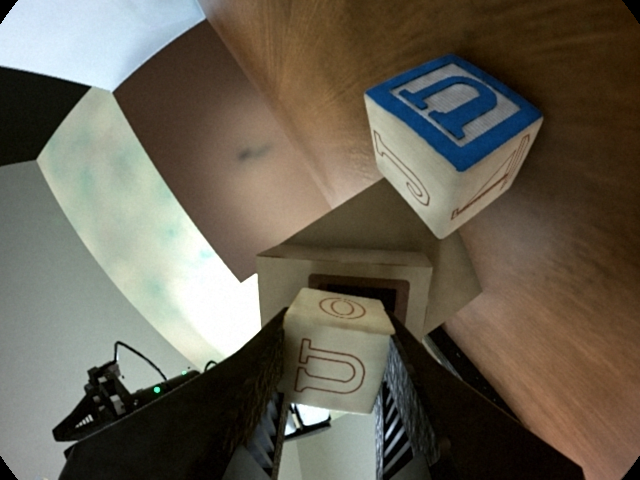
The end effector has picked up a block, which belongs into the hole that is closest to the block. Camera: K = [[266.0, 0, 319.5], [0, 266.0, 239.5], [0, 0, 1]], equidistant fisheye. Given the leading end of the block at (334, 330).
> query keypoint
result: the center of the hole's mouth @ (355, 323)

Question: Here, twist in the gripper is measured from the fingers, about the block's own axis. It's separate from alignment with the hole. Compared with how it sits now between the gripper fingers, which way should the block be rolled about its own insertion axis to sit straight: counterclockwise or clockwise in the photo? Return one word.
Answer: counterclockwise
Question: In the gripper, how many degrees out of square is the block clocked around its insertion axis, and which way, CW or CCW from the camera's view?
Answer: 7° CW
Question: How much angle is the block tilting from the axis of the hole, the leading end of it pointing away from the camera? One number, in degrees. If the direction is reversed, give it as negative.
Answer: 8
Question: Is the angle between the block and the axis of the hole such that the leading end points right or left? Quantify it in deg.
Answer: Left, 7°
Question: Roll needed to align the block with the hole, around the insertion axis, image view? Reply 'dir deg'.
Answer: ccw 8
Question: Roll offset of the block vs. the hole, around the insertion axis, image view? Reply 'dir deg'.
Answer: cw 8
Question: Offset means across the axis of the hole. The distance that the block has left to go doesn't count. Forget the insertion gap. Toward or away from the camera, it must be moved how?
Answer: Toward the camera
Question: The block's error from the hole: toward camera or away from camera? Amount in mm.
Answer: Away from camera, 2.0 mm.
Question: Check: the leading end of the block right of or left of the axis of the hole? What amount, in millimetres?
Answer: Left, 6.8 mm
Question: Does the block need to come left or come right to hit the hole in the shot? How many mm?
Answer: Right, 6.8 mm
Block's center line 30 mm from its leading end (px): (331, 371)
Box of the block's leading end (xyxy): [291, 286, 382, 369]
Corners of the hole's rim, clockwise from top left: (317, 283), (399, 289), (390, 359), (317, 351)
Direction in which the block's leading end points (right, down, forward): [0.09, -0.06, 0.99]
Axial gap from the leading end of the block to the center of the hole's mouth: 7.2 mm
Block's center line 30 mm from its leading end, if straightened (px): (314, 378)
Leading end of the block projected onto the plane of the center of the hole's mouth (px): (338, 322)
